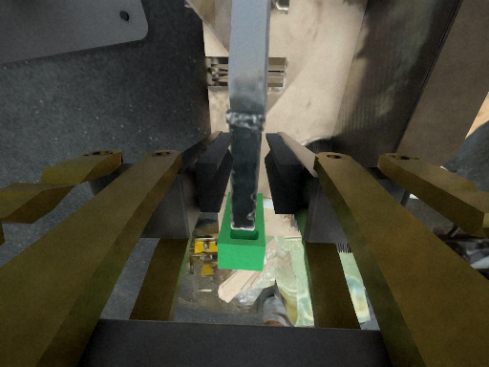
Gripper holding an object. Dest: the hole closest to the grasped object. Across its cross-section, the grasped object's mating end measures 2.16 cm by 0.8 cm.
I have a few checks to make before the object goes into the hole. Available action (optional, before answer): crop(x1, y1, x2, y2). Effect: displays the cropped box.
crop(170, 140, 300, 270)
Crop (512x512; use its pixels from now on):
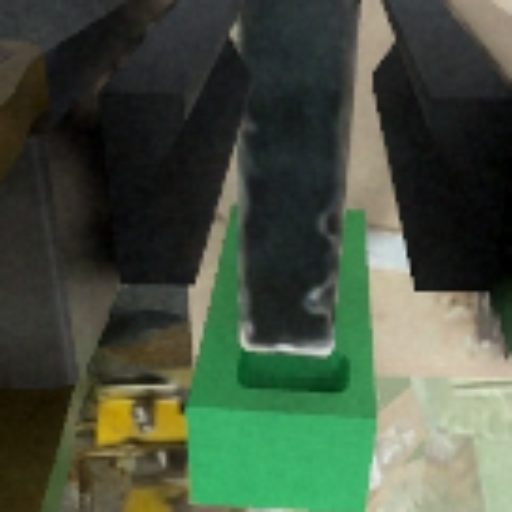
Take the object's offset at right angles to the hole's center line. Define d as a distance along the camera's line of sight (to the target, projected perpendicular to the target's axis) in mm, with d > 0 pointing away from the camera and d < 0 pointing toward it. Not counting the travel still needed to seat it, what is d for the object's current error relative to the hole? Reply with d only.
-3.4
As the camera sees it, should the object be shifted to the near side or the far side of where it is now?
the far side
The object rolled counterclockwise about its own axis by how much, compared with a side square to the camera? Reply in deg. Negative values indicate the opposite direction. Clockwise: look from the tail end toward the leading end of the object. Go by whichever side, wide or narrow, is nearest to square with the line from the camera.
-4.1
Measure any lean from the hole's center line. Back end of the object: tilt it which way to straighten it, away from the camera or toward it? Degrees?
Away from the camera, 1.5°
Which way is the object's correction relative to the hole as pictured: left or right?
Right
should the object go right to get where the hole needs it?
yes
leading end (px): [287, 346]
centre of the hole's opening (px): [293, 369]
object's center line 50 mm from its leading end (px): [292, 164]
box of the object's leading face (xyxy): [242, 333, 332, 360]
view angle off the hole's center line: 44.1 degrees
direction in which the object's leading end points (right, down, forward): [-0.02, 0.85, 0.53]
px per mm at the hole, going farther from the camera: 3.0
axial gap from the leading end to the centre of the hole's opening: 10.9 mm
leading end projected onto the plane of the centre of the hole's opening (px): [286, 379]
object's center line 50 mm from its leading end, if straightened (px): [294, 161]
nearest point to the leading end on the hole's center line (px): [295, 336]
